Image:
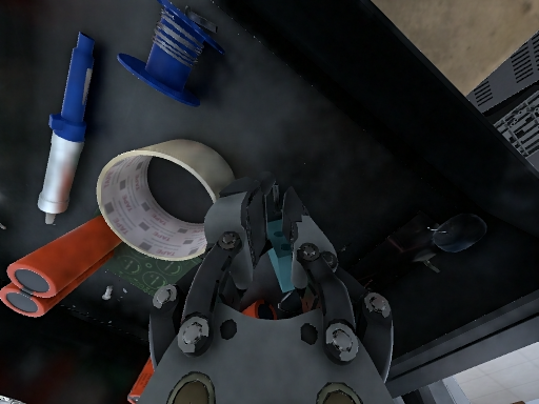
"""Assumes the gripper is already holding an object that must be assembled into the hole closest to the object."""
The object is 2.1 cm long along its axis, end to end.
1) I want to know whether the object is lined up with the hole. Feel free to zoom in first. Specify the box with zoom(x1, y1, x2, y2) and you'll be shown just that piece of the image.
zoom(240, 150, 350, 260)
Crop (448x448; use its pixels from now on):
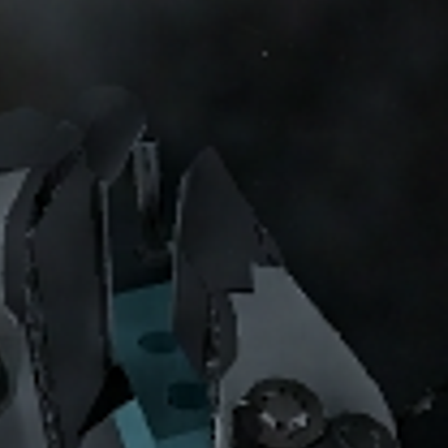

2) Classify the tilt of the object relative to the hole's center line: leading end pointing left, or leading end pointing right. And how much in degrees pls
left, 1°
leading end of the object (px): [157, 257]
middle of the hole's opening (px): [187, 395]
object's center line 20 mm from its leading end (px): [145, 145]
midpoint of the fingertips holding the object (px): [156, 185]
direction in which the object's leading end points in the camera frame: [0.11, 0.93, 0.34]
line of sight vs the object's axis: 66°

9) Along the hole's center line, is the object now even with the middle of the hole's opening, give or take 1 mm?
no
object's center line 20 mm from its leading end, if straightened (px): [142, 149]
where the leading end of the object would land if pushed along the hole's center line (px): [175, 395]
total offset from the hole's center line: 2.4 mm
